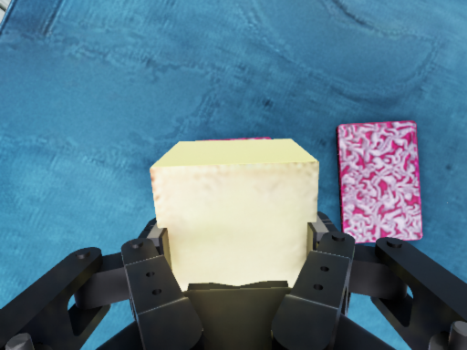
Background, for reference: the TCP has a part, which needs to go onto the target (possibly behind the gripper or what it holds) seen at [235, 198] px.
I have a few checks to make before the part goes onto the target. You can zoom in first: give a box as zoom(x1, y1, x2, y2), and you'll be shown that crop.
zoom(120, 60, 400, 340)
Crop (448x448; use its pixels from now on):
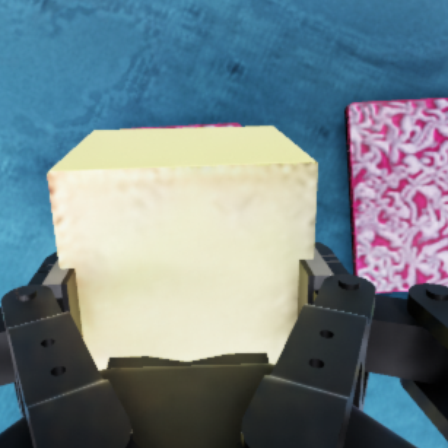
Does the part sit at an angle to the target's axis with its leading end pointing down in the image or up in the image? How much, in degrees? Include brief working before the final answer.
Leading end at [187, 215]
50 mm back along its center line: [189, 270]
If it were straight, that would be at [190, 225]
The difference has a component of 45.1 px down in the image
At about 3.18 px/mm, that's 45.1 / 3.18 = 14.2 mm
Its tail end leans asin(14.2 / 50) = 16° that way, so its leading end points up in the image
Answer: 16° up
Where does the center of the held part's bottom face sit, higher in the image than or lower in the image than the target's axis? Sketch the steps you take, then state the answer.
Leading end at [187, 215], target at [184, 221]
Gap along the axis ≈ 17.8 mm
Pushed straight on, it lands at [186, 213]
Its miss has a component of 8.5 px up in the image
Scale that way ≈ 2.17 px/mm
Offset = 8.5 / 2.17 = 3.9 mm
Answer: Higher
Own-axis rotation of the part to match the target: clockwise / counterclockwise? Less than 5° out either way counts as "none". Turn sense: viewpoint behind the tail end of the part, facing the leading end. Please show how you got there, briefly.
Across its leading end, its midline runs from [101, 219] to [273, 212]
Matched to the target, that would run from [101, 219] to [273, 211]
So it's rolled about 0°
Answer: none
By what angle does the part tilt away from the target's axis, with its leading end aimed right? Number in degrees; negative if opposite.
0
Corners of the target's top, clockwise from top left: [116, 128], [243, 122], [253, 314], [125, 321]
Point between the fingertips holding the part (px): [187, 260]
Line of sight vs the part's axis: 20°
